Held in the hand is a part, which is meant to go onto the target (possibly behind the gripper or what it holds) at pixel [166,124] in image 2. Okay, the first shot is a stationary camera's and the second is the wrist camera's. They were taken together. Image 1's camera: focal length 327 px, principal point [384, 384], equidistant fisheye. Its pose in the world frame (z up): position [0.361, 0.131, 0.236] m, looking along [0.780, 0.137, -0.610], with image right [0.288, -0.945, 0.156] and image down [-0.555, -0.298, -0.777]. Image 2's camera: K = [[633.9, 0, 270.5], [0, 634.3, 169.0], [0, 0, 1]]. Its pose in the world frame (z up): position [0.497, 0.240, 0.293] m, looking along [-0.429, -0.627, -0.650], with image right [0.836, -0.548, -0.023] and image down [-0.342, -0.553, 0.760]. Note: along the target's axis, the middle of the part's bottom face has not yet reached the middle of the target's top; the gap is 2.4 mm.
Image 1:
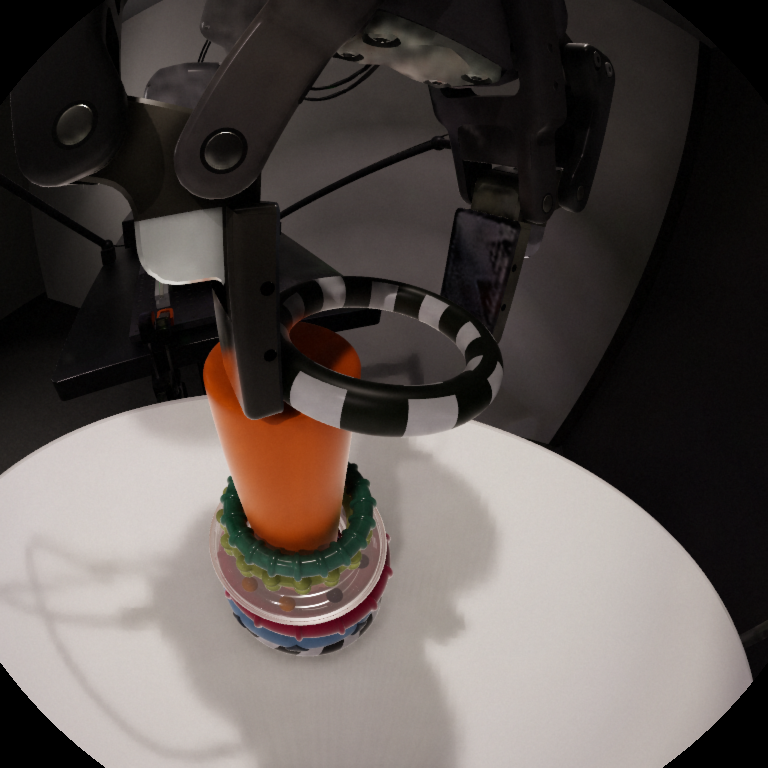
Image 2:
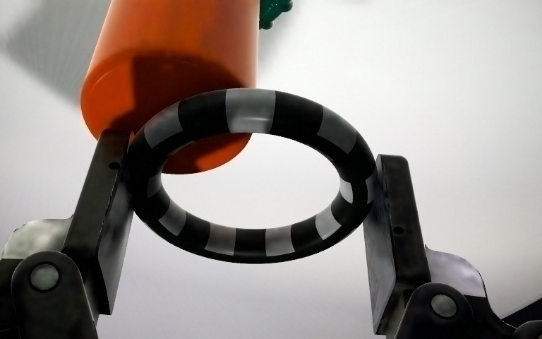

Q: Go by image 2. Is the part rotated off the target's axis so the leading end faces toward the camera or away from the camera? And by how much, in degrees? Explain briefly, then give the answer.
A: If it were straight, the part would be seen about 50° from end-on
It's seen about 50° from end-on
Its tail end leans 50 - 50 = 0°
Answer: 0°
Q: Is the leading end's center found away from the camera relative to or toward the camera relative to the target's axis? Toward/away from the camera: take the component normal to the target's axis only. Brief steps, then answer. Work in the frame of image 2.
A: Image 2: leading end at [251, 171], target at [166, 124]
Image 1: leading end at [376, 352], target at [281, 353]
Let g be the gap along the axis, d the offset away from image 2's camera, and s the offset to the right in image 2
s ≈ 21.0 mm
In image 2 it looks 7.4 mm out along the axis: 0.72 g + 0.69 d - 0.07 s = 7.4
In image 1 it looks -0.4 mm out along the axis: 0.83 g - 0.53 d + 0.15 s = -0.4
Solving: g = 2.4 mm, d = 10.4 mm
Answer: away
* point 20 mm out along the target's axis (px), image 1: [281, 276]
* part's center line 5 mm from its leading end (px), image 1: [380, 335]
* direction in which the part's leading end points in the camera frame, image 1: [-0.17, 0.77, 0.61]
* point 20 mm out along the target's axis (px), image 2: [154, 192]
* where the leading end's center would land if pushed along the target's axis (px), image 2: [251, 164]
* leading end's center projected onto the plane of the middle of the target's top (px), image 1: [375, 360]
